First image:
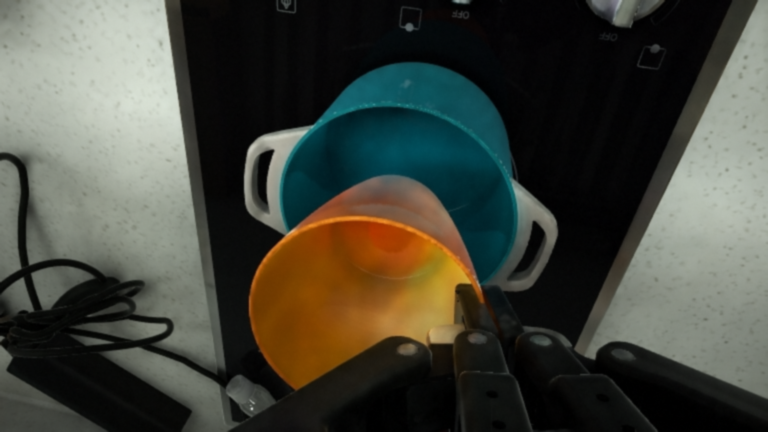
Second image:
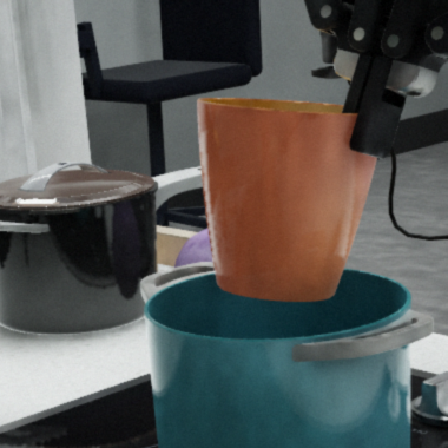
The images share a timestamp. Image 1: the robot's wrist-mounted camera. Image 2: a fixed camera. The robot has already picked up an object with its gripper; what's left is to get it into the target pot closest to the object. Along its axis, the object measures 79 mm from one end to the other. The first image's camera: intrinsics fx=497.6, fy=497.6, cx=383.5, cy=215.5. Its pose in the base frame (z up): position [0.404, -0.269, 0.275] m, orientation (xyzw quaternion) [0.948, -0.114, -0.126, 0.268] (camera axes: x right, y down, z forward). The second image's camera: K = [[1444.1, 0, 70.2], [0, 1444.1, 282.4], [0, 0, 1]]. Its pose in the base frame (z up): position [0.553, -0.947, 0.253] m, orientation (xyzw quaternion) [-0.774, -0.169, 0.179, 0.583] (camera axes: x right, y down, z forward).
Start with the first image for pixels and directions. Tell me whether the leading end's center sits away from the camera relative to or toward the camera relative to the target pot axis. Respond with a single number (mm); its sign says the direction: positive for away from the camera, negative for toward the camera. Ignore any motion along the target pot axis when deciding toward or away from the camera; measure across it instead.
0.4
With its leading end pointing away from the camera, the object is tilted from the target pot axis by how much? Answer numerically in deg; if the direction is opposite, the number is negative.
8.9
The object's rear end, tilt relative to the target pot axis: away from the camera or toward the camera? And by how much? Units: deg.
Toward, 8.9°
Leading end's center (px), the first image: [393, 224]
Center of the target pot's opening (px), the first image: [394, 218]
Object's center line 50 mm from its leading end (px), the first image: [377, 280]
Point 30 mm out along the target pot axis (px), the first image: [382, 256]
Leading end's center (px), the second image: [275, 290]
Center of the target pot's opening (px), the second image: [276, 300]
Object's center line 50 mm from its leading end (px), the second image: [284, 174]
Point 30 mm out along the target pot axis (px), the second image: [272, 232]
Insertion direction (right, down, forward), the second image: [0.08, 0.96, 0.26]
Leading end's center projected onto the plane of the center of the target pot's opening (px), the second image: [275, 300]
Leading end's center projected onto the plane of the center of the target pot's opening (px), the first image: [394, 219]
